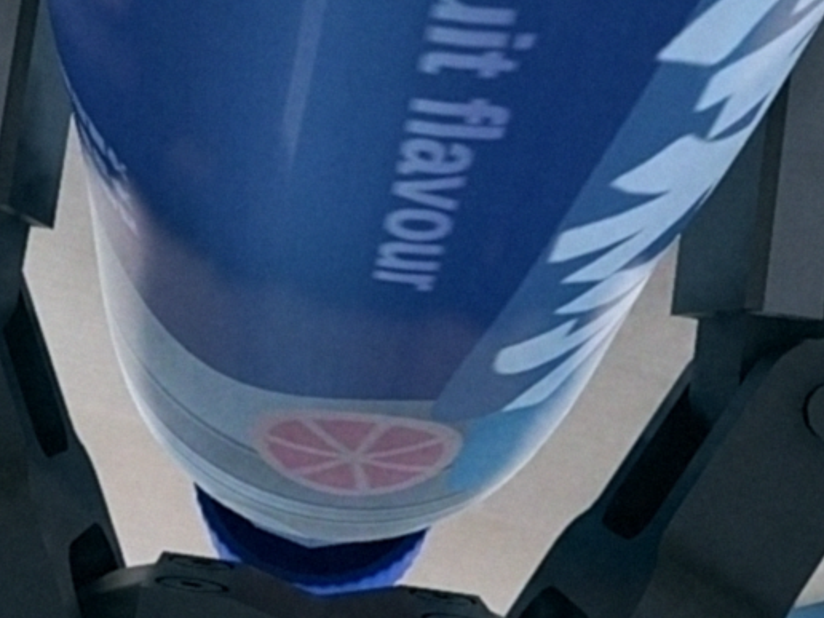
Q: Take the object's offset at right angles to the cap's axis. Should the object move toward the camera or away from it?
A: toward

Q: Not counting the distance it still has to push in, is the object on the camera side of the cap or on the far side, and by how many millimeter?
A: On the far side, 3.0 mm.

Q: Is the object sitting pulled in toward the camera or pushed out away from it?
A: Pushed out away from the camera, 3.0 mm.

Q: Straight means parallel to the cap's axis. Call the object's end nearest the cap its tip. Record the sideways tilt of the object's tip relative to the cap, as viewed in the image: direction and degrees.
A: Left, 3°
